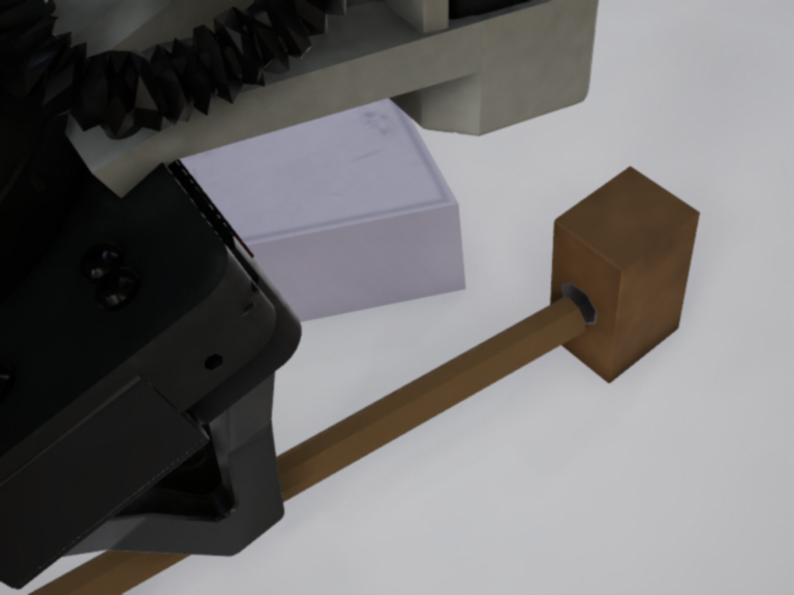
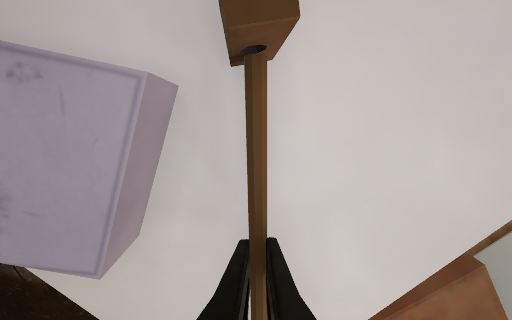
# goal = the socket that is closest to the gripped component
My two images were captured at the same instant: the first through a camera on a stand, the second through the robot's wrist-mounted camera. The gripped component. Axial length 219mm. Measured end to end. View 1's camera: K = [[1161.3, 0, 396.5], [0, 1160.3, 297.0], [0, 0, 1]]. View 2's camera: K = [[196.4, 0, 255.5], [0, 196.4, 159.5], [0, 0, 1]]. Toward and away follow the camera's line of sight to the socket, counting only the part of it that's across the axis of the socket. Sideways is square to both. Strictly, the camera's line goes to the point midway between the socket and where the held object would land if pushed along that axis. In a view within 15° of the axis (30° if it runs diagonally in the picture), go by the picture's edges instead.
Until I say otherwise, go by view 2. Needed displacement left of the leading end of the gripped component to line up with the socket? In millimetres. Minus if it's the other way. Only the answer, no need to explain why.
+0.3

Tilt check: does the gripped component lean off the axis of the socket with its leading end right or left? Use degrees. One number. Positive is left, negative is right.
-9

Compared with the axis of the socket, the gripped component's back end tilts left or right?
Left

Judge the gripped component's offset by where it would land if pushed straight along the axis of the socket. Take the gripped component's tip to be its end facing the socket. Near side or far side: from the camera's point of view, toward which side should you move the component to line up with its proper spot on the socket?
Near side

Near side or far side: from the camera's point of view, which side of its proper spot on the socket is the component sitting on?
Far side
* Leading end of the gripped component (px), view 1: (573, 314)
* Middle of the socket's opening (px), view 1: (578, 304)
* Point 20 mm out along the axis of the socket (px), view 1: (514, 352)
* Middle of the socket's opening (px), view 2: (253, 50)
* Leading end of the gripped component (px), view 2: (255, 56)
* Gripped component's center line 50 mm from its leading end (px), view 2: (257, 181)
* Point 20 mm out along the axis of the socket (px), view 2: (262, 105)
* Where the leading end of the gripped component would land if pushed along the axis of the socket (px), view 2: (254, 51)
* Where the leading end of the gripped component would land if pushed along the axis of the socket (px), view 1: (580, 309)

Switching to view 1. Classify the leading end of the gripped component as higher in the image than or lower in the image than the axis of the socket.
Lower
